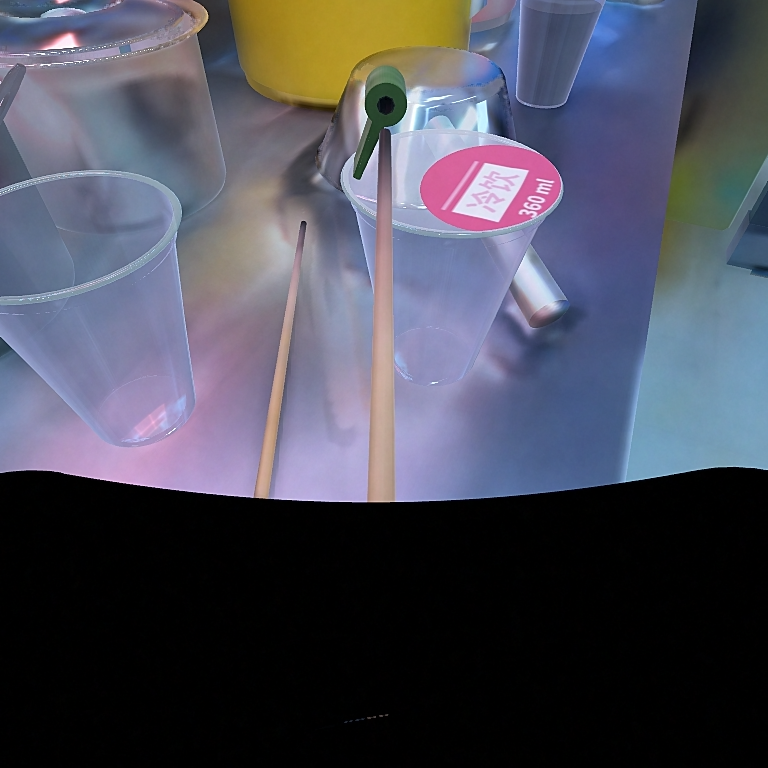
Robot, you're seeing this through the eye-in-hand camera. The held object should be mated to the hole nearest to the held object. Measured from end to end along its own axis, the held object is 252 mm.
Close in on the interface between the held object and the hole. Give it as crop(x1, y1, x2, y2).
crop(330, 70, 430, 170)
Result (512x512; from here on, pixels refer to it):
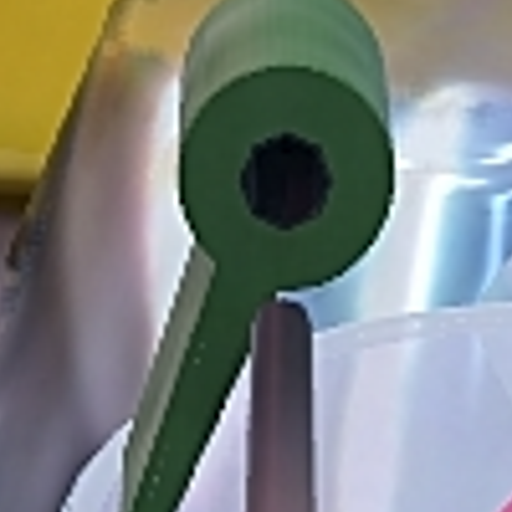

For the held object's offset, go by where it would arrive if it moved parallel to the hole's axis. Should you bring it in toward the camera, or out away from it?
In toward the camera

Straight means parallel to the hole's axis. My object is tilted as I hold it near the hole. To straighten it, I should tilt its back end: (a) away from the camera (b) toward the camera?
b

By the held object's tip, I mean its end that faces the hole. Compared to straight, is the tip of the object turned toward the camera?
Yes

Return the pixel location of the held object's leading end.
(282, 327)

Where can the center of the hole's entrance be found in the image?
(286, 181)

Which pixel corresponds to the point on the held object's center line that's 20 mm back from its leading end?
(280, 469)

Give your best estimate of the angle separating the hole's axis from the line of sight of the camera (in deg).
20°

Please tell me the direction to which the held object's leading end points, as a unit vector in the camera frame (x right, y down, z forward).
[0.01, -0.80, 0.60]

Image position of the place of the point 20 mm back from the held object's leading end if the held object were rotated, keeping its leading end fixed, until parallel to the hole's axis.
(285, 445)

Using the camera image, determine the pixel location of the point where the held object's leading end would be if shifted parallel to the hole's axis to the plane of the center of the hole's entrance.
(280, 254)

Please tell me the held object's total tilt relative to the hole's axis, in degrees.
5°
